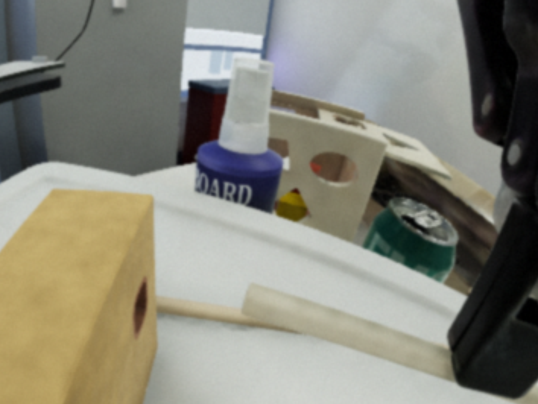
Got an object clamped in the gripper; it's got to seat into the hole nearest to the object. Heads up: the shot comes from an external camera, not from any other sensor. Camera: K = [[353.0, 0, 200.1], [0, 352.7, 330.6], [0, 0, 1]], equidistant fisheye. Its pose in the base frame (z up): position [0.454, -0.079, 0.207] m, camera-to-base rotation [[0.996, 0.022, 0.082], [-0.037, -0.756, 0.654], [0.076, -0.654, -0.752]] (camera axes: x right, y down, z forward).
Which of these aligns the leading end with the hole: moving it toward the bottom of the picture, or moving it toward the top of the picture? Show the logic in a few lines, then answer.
Leading end at (245, 297), hole at (140, 307)
Gap along the axis ≈ 22.3 mm
Pushed straight in, it lands at (139, 282)
Its miss has a component of 25.1 px toward the top of the picture
Scale that way ≈ 4.61 px/mm
Offset = 25.1 / 4.61 = 5.4 mm
=> Down

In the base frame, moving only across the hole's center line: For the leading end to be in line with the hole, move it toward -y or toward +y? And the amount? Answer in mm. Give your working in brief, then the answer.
Move toward the bottom of the picture ≈ 5.5 mm, along [-0.12, -0.69, -0.71]
Move away from the viewer ≈ 5.5 mm, along [0.12, 0.70, -0.70]
y: 5.5 × -0.69 + 5.5 × 0.7 = 0.1 mm
=> 0.1 mm +y

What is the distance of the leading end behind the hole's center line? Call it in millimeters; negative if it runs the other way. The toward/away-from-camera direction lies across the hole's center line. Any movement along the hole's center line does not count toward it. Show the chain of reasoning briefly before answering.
Leading end at (245, 297), hole at (140, 307)
Gap along the axis ≈ 22.3 mm
Pushed straight in, it lands at (139, 282)
Its miss has a component of 5.4 px toward the viewer
Scale that way ≈ 0.99 px/mm
Offset = 5.4 / 0.99 = 5.5 mm
=> -5.5

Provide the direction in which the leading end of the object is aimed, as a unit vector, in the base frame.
[-0.93, 0.36, 0.00]

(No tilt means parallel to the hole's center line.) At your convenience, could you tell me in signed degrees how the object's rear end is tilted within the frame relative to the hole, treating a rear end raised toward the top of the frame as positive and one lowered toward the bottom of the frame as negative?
-8°

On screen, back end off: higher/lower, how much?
Lower, 8°

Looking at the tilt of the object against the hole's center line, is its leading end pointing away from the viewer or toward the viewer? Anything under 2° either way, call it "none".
Away

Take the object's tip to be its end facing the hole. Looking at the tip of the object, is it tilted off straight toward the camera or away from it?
Away
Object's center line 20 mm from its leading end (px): (337, 326)
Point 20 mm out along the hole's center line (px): (229, 321)
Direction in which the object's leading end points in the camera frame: [-0.94, -0.30, 0.16]
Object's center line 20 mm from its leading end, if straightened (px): (336, 313)
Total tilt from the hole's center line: 11°
